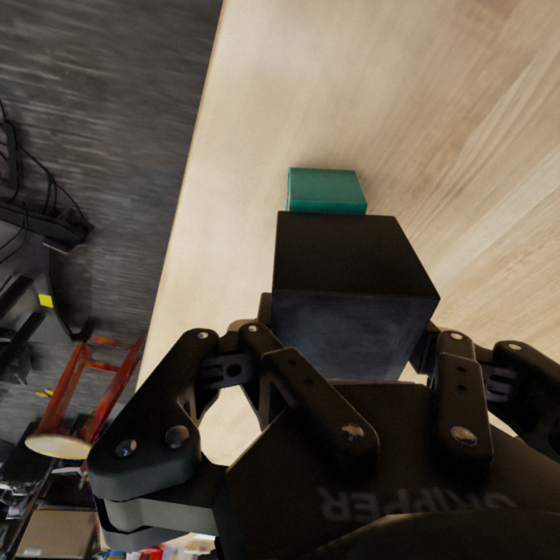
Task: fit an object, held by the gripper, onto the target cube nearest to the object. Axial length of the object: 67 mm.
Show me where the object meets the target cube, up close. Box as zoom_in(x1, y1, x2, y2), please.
zoom_in(160, 120, 440, 400)
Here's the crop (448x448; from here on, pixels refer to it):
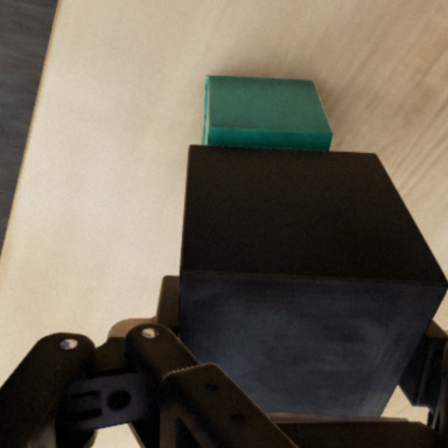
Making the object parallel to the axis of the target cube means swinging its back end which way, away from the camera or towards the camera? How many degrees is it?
2.9° away
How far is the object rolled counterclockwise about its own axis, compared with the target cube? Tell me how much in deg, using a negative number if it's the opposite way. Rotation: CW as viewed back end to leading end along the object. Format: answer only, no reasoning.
-0.1
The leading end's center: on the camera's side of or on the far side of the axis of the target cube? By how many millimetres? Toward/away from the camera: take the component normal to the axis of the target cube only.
15.1 mm to the far side
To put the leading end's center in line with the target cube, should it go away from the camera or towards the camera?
towards
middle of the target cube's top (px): (262, 184)
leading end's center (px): (268, 224)
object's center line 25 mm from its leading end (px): (275, 266)
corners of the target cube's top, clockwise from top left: (207, 126), (335, 132), (308, 233), (201, 227)
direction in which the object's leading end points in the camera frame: [0.03, -0.64, 0.77]
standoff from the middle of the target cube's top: 5.8 mm
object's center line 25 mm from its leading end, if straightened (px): (275, 268)
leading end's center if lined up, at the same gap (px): (263, 193)
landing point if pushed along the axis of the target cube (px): (267, 215)
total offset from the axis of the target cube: 15.1 mm
